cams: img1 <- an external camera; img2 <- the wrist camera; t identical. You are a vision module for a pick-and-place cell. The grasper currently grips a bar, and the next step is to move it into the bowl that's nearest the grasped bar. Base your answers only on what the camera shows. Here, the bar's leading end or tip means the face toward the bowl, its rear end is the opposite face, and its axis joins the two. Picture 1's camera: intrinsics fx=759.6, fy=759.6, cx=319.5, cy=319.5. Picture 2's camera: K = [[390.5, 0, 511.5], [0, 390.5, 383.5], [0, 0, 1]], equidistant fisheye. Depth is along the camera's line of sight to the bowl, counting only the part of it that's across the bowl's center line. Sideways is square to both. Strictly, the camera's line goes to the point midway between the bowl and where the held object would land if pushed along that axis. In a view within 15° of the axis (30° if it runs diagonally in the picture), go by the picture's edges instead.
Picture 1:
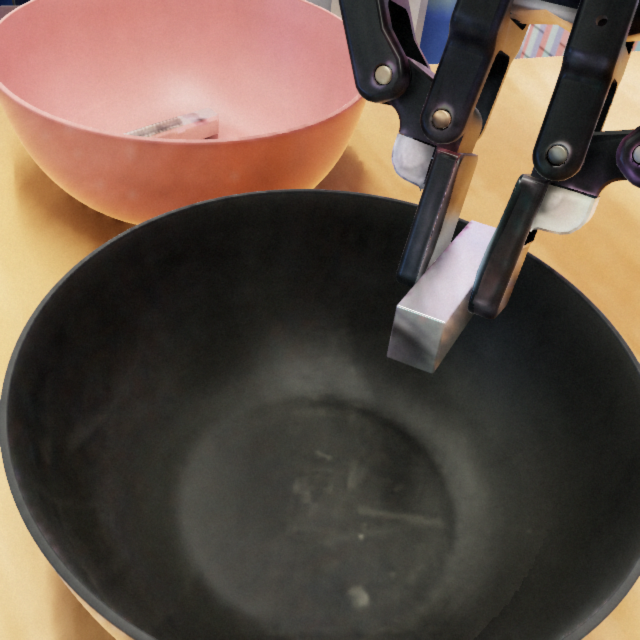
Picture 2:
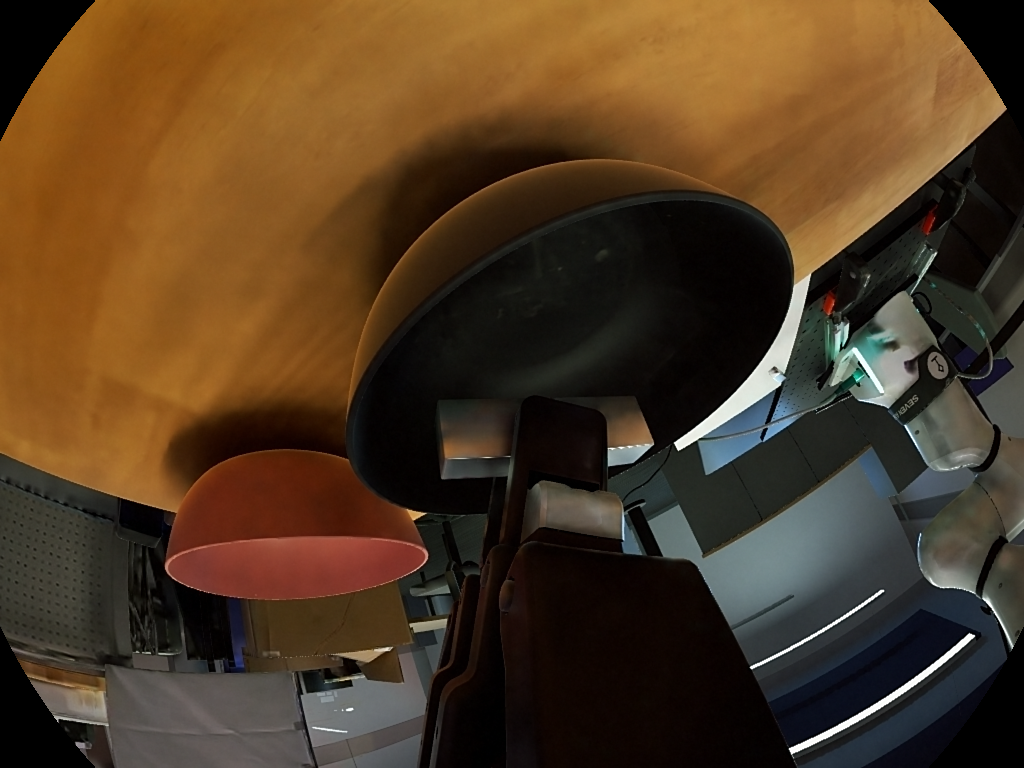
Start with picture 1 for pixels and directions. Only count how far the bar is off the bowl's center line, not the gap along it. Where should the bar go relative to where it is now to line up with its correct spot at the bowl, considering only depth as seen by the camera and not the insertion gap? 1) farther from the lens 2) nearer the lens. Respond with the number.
2

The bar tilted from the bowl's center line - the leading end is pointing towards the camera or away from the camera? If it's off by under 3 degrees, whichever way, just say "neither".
towards

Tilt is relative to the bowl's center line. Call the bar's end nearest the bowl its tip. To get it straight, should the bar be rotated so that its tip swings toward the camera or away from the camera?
Away from the camera
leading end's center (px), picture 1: [447, 314]
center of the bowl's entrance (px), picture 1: [341, 367]
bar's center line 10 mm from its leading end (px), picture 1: [454, 284]
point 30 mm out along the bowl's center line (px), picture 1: [355, 280]
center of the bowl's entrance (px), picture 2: [601, 416]
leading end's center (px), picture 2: [539, 409]
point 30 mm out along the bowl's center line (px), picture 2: [638, 491]
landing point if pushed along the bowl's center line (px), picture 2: [535, 398]
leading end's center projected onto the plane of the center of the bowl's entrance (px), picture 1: [444, 324]
